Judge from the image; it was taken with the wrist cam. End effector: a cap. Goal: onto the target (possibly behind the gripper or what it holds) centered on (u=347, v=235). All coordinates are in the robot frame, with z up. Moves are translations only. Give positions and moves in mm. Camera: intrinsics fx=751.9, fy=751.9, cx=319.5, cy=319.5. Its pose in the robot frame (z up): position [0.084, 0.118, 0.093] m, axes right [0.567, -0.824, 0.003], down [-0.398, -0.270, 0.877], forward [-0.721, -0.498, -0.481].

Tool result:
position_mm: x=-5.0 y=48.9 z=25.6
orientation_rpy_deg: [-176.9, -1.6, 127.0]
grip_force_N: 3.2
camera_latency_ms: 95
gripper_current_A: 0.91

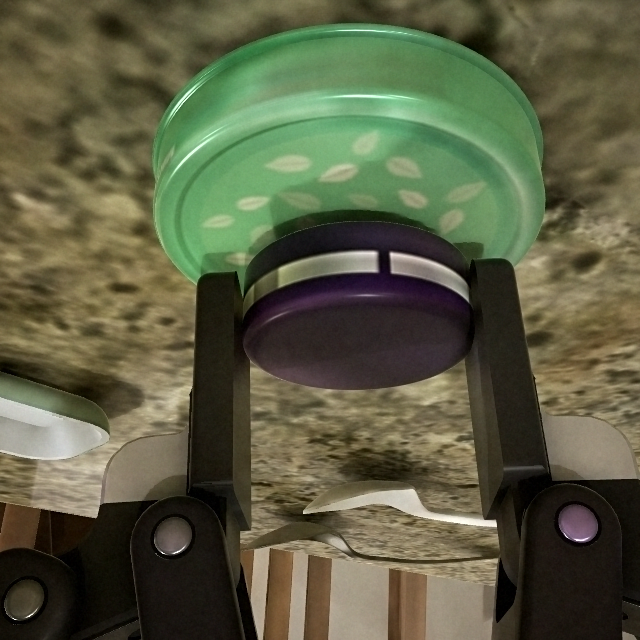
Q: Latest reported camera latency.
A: 95 ms
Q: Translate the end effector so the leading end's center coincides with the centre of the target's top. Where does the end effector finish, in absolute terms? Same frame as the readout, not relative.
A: x=-2.9 y=52.1 z=18.3
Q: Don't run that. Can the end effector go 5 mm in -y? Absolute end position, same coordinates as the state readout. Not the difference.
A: x=-5.0 y=43.9 z=25.6
